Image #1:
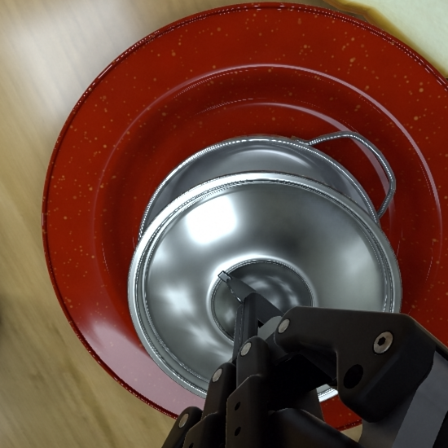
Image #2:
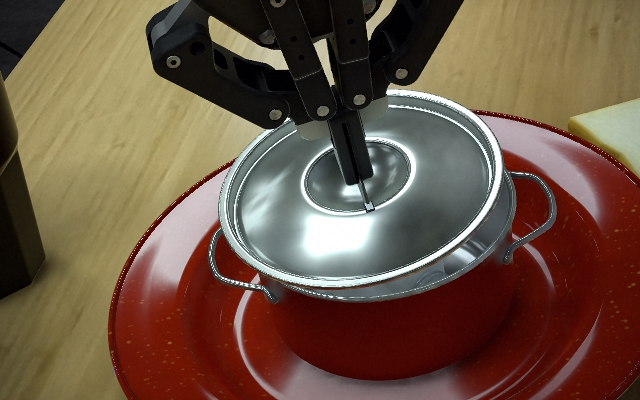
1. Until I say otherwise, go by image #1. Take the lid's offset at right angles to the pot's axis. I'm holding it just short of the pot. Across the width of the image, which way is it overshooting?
To the right.
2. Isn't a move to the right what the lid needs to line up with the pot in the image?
No
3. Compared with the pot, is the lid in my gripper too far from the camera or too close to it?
It's too far from the camera.
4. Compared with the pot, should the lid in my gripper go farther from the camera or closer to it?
It should go closer to the camera.
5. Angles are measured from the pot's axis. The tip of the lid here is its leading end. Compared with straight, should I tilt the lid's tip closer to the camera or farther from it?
Farther from the camera.
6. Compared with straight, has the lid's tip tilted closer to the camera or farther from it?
Closer to the camera.
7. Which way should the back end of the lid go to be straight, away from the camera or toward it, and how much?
Toward the camera, 5 degrees.
